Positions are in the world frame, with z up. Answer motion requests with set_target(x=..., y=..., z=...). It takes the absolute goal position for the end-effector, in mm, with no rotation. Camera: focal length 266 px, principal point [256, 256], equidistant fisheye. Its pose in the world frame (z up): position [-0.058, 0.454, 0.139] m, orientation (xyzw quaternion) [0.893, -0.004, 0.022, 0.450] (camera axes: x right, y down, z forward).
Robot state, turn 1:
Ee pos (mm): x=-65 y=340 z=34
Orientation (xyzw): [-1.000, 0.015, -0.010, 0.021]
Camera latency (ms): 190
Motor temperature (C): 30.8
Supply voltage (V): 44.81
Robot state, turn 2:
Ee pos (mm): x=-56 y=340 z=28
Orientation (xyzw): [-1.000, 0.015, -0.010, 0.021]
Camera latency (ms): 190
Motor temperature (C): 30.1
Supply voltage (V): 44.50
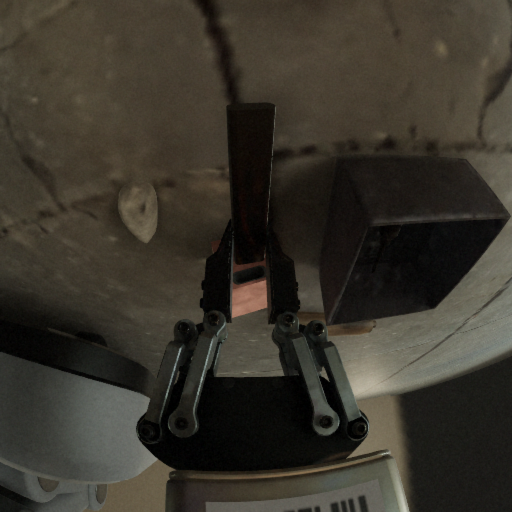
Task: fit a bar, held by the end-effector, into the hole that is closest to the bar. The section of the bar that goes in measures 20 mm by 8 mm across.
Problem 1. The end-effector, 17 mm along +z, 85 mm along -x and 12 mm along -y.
set_target(x=-141, y=328, z=45)
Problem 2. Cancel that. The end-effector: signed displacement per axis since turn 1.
x=9 y=0 z=-6
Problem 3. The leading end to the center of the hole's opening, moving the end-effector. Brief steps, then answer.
Now at x=-56 y=340 z=28
Move by x=0 y=-13 z=4
x: -56 + 0 = -56
y: 340 - 13 = 327
z: 28 + 4 = 32
=> set_target(x=-56, y=327, z=32)
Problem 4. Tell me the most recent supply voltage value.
44.50 V
